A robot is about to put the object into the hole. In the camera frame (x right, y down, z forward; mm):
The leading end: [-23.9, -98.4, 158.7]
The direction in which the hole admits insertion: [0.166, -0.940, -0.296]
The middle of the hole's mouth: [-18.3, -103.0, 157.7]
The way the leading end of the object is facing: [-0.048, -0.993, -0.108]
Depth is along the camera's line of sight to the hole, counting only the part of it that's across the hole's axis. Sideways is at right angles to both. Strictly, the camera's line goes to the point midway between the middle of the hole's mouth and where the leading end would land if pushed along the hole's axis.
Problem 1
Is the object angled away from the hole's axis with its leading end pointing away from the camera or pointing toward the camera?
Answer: Away
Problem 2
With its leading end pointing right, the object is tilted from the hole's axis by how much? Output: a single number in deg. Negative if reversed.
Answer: -10
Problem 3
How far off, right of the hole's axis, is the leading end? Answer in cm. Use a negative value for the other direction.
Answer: -0.48
